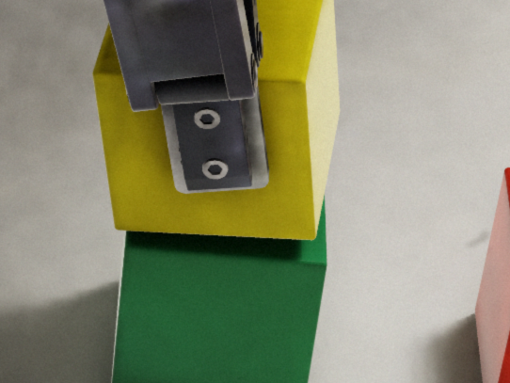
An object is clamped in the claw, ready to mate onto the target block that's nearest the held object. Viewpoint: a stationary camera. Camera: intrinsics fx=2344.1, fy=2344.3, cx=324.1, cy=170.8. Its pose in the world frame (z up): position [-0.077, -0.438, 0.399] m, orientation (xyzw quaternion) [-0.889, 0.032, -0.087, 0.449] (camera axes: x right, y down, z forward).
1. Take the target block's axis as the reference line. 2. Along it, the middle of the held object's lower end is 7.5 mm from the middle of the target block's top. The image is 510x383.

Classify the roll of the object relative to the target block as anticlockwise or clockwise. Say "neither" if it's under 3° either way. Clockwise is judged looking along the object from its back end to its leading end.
clockwise
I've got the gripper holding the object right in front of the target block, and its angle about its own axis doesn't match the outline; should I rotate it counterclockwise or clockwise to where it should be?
Rotate it 8° counterclockwise.
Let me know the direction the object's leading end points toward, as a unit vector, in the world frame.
[0.18, 0.06, -0.98]
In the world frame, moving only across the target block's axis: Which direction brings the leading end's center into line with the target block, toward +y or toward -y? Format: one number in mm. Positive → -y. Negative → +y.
0.3
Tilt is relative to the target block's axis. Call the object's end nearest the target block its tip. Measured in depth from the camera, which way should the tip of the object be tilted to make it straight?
Toward the camera
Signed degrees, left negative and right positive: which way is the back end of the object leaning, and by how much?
-10°
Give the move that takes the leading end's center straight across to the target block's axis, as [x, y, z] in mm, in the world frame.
[0.2, -0.3, 0.0]
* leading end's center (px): (230, 170)
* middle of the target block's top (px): (228, 194)
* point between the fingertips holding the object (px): (229, 119)
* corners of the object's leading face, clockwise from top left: (150, 102), (340, 111), (315, 242), (113, 231)
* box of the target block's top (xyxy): [123, 128, 328, 265]
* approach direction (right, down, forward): [-0.13, 0.80, 0.58]
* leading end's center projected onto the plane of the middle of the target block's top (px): (227, 194)
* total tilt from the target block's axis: 11°
